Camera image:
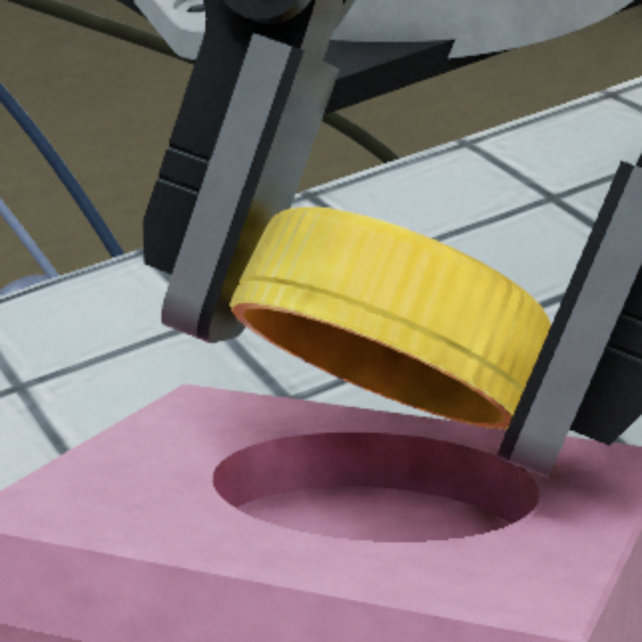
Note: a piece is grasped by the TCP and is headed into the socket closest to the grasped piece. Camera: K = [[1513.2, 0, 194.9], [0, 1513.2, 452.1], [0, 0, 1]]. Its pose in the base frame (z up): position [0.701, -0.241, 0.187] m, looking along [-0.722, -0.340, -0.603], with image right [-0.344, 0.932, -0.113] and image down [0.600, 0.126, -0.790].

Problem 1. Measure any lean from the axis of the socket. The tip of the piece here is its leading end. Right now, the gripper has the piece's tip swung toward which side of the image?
Left
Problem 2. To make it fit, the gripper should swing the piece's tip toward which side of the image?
Right
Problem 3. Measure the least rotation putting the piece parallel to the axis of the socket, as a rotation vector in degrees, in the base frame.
[13, 28, 5]
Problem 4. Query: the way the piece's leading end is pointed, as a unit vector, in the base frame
[0.74, -0.23, -0.64]
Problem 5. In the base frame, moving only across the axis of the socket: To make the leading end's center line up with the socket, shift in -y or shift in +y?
+y
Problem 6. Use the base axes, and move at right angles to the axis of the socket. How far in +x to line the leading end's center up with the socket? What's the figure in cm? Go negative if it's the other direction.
-0.07
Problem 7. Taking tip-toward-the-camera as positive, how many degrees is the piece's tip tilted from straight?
25 degrees
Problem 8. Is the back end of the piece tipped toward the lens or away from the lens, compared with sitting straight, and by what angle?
Away from the lens, 25°
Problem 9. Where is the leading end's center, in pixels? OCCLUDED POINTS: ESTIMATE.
(371,367)
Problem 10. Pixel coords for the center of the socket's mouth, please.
(374,481)
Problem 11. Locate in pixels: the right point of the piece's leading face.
(518,426)
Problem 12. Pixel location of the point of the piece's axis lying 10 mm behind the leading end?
(401,296)
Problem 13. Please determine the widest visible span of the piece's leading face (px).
314
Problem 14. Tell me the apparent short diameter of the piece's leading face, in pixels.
52
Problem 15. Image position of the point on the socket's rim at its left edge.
(213,472)
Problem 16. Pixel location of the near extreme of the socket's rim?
(371,541)
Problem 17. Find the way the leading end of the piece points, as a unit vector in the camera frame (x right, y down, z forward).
[-0.39, 0.92, -0.07]
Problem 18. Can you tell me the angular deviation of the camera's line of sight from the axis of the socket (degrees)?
71
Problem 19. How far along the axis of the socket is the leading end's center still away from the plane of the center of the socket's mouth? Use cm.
1.55 cm
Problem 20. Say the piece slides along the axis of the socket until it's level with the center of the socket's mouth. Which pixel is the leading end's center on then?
(365,482)
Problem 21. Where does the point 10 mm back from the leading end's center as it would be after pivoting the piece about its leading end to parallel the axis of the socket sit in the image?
(375,290)
